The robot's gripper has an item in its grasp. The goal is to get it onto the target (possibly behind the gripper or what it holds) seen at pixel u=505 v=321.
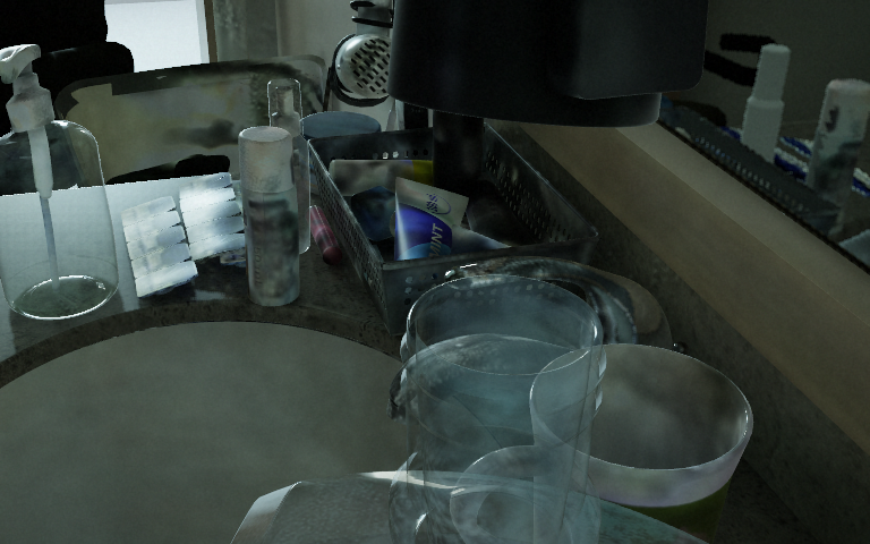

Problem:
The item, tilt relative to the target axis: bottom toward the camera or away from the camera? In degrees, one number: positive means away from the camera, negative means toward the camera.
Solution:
-12
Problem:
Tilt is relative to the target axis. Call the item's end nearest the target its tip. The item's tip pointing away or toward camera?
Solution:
toward
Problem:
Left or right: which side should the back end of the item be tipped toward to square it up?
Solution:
Left
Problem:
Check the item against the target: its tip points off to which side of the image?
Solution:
Left
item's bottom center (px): [518, 106]
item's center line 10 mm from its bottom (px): [526, 41]
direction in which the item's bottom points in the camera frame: [-0.09, 0.95, 0.28]
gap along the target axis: 39 mm
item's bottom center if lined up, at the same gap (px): [518, 106]
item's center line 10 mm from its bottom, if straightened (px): [522, 43]
